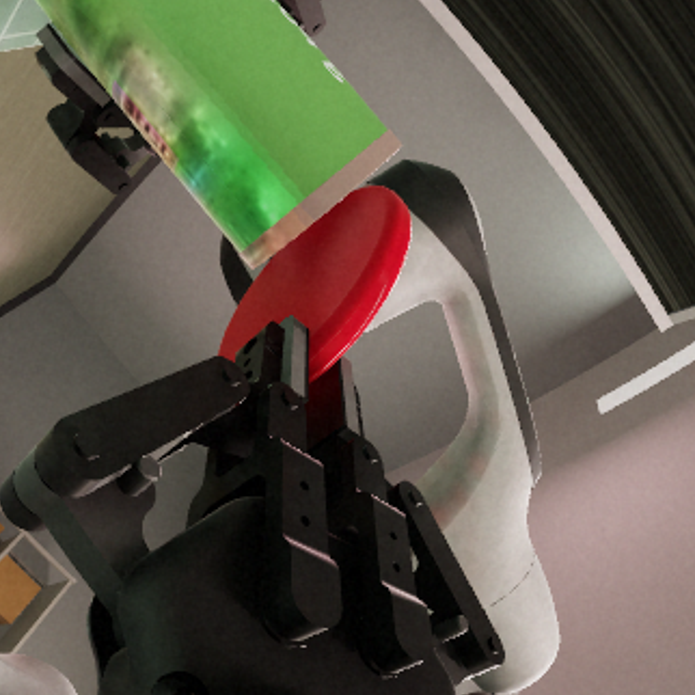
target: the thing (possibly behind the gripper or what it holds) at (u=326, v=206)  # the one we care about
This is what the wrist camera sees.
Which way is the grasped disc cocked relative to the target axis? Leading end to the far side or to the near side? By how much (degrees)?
14° to the near side
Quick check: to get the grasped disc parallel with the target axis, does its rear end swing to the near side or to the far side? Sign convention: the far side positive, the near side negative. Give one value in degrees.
-14
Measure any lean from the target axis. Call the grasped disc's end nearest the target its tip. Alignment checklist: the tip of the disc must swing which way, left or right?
right
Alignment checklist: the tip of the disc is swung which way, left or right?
left
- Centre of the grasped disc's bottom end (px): (295, 280)
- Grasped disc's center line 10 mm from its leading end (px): (315, 296)
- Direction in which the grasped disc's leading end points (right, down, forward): [-0.72, -0.62, -0.32]
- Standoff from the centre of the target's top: 0.0145 m
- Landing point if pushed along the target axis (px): (270, 251)
